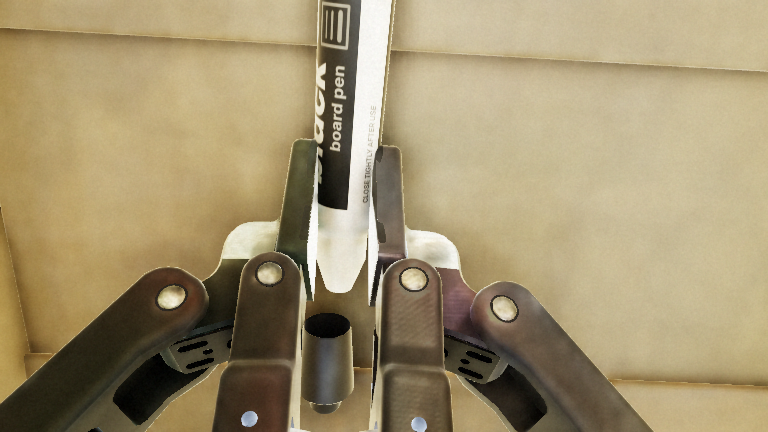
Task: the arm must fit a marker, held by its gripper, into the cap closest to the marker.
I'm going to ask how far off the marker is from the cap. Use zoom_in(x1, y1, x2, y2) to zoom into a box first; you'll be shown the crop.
zoom_in(240, 110, 500, 370)
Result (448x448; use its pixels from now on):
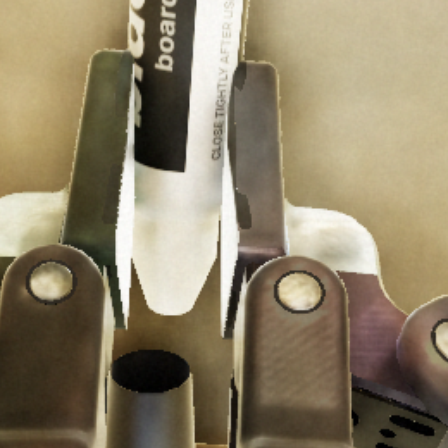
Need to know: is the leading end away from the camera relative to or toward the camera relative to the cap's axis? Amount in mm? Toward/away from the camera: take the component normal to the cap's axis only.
toward, 2.1 mm
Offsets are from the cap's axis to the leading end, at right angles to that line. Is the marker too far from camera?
No
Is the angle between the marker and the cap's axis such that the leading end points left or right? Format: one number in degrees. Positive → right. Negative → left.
-1
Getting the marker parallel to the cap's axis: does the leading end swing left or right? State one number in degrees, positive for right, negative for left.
1
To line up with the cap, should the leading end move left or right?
left
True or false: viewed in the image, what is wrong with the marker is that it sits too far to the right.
True
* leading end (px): (170, 302)
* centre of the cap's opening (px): (150, 372)
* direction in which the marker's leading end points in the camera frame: [-0.09, 0.91, 0.41]
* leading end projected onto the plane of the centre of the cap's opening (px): (167, 378)
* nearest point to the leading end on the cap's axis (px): (152, 296)
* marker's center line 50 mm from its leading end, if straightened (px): (180, 13)
